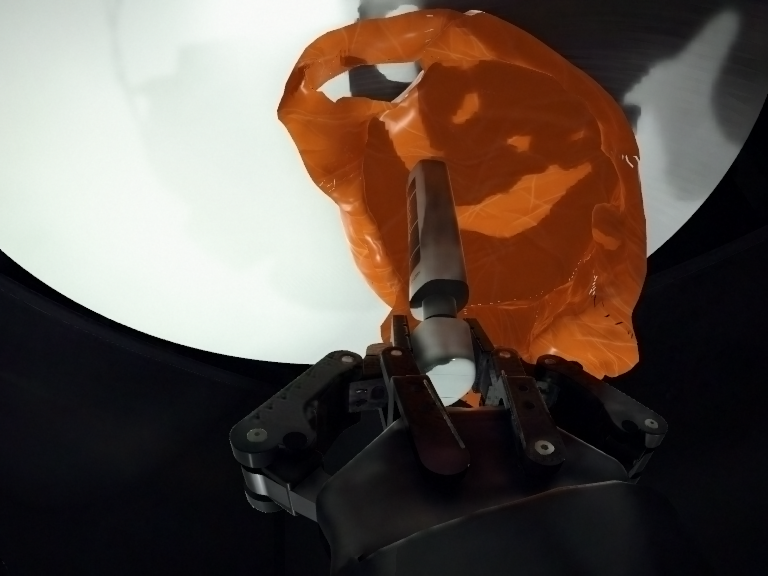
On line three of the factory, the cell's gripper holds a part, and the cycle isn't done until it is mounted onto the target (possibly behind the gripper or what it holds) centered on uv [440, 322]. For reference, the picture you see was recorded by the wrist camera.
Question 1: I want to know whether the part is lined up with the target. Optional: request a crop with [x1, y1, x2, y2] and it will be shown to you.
[340, 280, 490, 430]
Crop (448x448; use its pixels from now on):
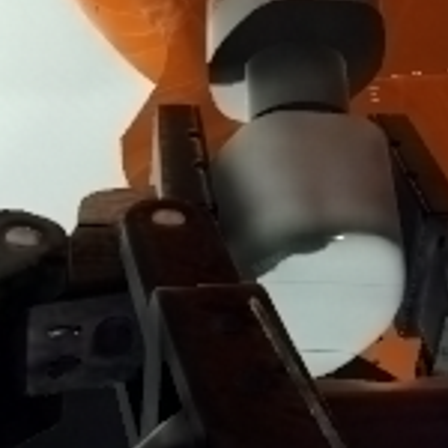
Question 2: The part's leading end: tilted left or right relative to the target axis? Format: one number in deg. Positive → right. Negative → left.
-2
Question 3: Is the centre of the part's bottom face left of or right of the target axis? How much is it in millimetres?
2.6 mm left
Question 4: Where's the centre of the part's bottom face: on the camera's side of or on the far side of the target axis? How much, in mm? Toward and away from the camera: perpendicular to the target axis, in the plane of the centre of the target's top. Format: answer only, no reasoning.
8.1 mm to the camera's side
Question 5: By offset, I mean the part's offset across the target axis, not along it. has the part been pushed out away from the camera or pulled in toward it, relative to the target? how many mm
pulled in toward the camera, 8.1 mm
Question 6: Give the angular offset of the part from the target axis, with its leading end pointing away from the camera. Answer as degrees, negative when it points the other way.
13
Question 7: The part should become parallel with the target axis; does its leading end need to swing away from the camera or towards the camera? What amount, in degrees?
13 deg towards
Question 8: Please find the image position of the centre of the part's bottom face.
(288, 203)
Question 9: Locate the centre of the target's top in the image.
(299, 126)
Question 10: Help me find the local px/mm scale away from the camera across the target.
2.5
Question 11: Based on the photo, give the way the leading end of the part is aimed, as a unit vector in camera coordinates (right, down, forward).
[0.02, -0.70, 0.71]
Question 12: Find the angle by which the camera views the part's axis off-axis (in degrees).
55
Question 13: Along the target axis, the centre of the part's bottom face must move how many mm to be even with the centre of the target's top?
17.4 mm
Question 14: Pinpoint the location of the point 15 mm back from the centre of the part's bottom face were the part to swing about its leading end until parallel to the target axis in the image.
(292, 293)
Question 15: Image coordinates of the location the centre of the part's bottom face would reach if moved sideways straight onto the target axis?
(305, 219)
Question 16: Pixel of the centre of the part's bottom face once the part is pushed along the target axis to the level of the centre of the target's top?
(282, 106)
